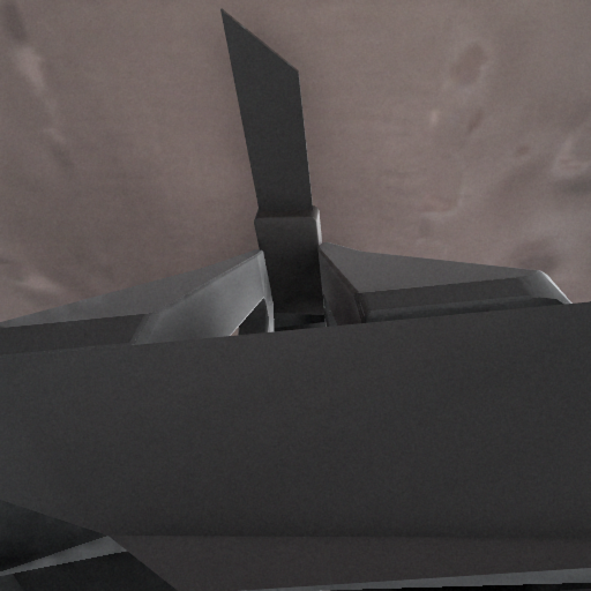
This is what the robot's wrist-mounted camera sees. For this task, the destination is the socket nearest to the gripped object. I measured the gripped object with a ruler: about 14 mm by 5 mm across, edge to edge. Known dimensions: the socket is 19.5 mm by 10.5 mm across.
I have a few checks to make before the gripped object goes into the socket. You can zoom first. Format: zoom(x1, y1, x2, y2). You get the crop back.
zoom(170, 100, 420, 350)
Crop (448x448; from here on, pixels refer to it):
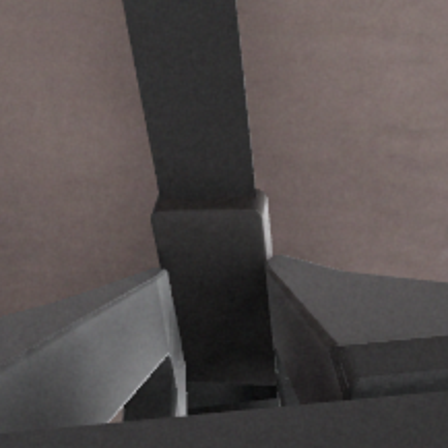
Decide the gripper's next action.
Roll the gripped object 11 degrees anticlockwise, as seen from its back end. Then push it straight in.
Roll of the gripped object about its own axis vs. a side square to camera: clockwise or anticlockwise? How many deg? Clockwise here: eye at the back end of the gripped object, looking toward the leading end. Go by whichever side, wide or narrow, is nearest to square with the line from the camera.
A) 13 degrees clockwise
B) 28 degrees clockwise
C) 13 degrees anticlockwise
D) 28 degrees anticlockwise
A
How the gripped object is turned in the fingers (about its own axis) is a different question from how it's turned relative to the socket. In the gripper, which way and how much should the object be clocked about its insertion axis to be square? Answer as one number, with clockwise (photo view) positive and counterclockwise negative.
-9°
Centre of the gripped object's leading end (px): (233, 374)
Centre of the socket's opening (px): (235, 377)
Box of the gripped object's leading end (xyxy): [183, 361, 283, 387]
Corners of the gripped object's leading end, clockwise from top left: (189, 361), (283, 362), (280, 387), (183, 385)
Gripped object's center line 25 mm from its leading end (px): (212, 232)
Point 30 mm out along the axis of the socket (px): (213, 201)
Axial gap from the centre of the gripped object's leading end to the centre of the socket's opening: 1 mm
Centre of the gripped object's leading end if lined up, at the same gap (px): (234, 371)
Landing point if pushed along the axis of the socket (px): (234, 380)
